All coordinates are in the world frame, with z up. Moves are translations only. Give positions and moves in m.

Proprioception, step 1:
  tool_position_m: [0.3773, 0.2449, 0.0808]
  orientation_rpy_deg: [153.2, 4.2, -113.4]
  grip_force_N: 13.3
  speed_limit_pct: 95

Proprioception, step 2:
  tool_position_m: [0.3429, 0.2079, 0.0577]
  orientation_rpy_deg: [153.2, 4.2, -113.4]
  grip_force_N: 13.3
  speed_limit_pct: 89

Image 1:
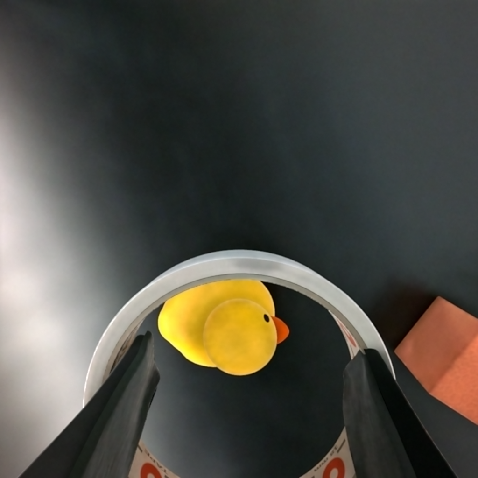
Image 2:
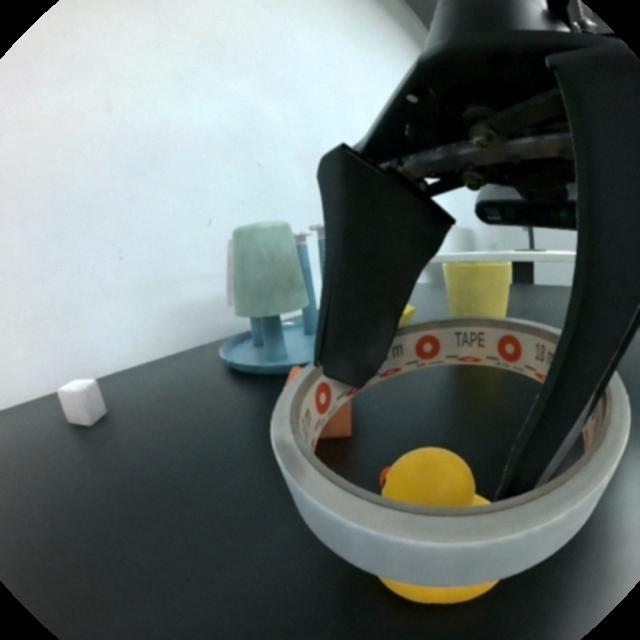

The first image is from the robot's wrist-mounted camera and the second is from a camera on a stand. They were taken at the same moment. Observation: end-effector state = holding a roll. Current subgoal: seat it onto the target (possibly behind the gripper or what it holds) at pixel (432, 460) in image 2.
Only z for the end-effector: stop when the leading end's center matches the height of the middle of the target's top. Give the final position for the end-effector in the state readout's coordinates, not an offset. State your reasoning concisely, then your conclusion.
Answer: Now at [0.3429, 0.2079, 0.0577]
Move by [0.0000, 0.0000, -0.0067]
x: 0.3429 + 0.0000 = 0.3429
y: 0.2079 + 0.0000 = 0.2079
z: 0.0577 - 0.0067 = 0.0510
Answer: [0.3429, 0.2079, 0.0510]

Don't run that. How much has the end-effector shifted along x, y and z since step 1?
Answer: [-0.0344, -0.0370, -0.0231]

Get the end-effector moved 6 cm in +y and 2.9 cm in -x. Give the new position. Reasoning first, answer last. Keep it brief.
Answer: Now at [0.3429, 0.2079, 0.0577]
Move by [-0.0290, 0.0600, 0.0000]
x: 0.3429 - 0.0290 = 0.3139
y: 0.2079 + 0.0600 = 0.2679
z: 0.0577 + 0.0000 = 0.0577
Answer: [0.3139, 0.2679, 0.0577]
